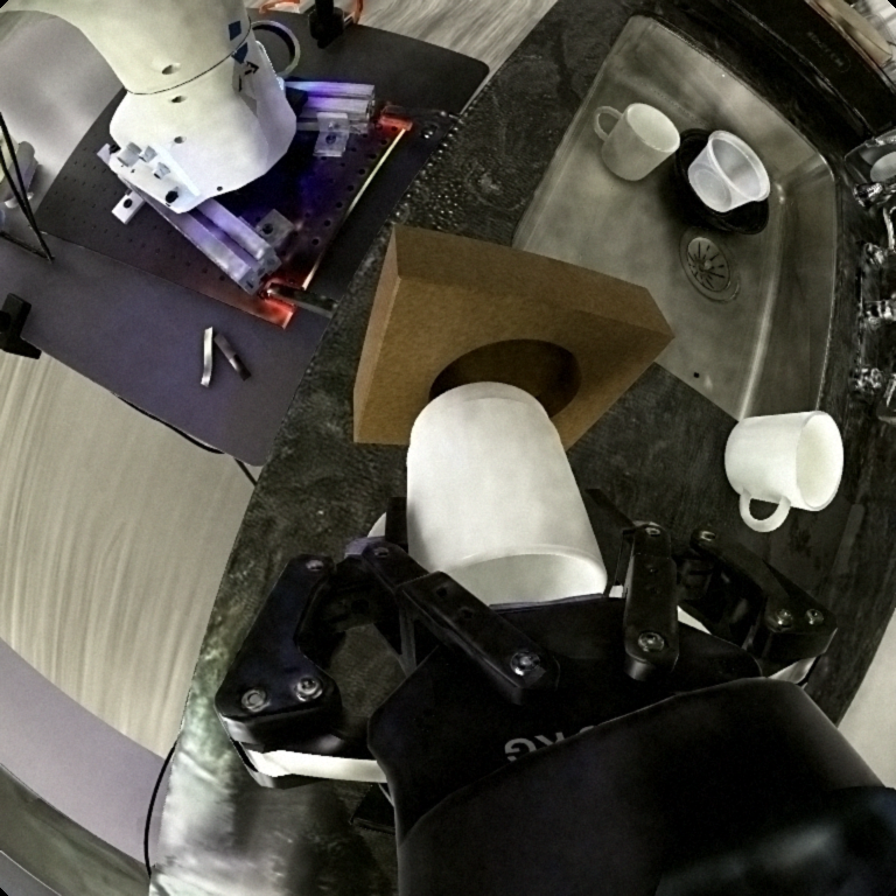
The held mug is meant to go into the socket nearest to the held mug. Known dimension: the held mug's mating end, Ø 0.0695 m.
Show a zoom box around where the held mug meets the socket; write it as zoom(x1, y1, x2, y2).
zoom(250, 290, 740, 780)
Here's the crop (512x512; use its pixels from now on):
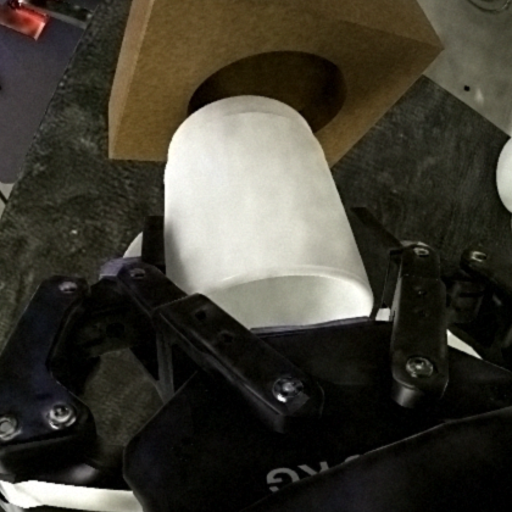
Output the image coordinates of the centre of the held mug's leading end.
[241, 155]
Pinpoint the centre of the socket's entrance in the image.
[268, 107]
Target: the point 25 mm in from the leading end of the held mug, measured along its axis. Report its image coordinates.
[248, 194]
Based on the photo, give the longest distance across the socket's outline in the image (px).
163
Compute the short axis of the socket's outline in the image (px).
95
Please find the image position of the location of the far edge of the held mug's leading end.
[253, 202]
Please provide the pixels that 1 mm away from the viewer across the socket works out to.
1.3
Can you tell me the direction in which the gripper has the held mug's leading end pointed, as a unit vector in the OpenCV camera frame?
[-0.06, -0.67, 0.74]
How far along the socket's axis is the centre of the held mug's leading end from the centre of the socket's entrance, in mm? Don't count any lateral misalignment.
17 mm
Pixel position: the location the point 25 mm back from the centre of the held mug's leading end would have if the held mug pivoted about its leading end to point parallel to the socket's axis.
[251, 205]
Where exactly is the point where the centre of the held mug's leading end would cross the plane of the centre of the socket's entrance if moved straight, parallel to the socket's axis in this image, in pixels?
[235, 123]
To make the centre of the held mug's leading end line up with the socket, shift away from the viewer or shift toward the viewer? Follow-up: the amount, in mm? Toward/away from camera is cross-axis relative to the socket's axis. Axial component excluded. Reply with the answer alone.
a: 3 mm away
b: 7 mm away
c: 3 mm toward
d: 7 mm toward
d
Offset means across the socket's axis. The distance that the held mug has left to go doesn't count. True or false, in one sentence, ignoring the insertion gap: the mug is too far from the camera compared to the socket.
True, it is too far from the camera.
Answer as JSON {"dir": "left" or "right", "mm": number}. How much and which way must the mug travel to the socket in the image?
{"dir": "right", "mm": 17}
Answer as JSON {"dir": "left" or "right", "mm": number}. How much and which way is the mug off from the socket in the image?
{"dir": "left", "mm": 17}
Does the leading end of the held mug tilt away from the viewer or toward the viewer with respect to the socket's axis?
Away
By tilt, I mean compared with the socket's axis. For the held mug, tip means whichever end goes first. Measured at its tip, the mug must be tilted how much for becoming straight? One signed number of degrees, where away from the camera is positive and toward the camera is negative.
-18.4°
